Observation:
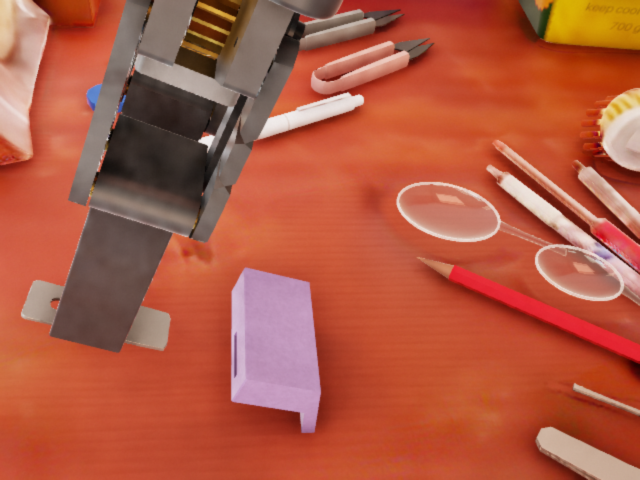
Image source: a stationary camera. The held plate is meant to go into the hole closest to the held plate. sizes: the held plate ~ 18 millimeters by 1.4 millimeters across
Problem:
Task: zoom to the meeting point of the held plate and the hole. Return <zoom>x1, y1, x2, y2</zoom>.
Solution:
<zoom>0, 130, 340, 470</zoom>
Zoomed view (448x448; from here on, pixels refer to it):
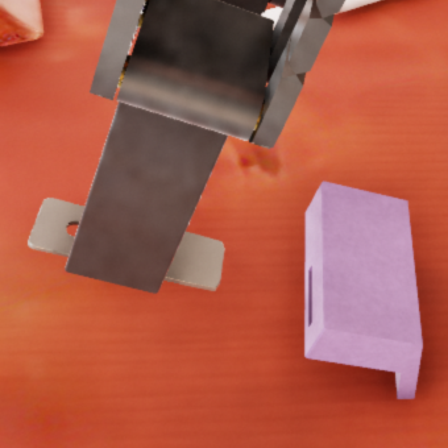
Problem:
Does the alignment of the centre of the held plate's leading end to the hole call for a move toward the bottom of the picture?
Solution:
yes
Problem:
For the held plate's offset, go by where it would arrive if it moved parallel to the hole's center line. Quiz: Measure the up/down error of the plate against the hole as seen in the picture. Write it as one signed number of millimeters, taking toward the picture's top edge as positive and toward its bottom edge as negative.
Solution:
+3.3 mm
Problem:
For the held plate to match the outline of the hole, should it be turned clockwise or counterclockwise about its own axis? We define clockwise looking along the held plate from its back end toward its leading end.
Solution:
clockwise
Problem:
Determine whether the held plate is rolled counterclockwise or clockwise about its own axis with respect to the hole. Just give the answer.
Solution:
counterclockwise
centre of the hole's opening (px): (310, 295)
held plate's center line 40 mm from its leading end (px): (68, 229)
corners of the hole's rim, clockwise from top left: (311, 265), (311, 322), (308, 327), (308, 270)
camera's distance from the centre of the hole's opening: 25.1 cm
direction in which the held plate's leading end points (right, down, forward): [0.91, 0.28, 0.32]
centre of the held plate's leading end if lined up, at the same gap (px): (219, 278)
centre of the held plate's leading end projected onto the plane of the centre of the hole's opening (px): (312, 283)
